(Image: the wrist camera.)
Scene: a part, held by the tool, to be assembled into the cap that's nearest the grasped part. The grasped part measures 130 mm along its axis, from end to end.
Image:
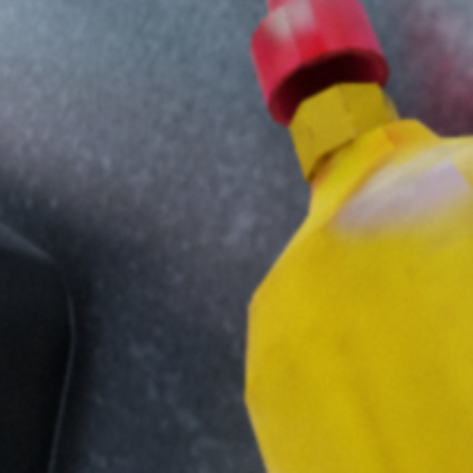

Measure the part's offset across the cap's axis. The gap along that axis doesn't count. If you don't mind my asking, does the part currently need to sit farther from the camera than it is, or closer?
farther
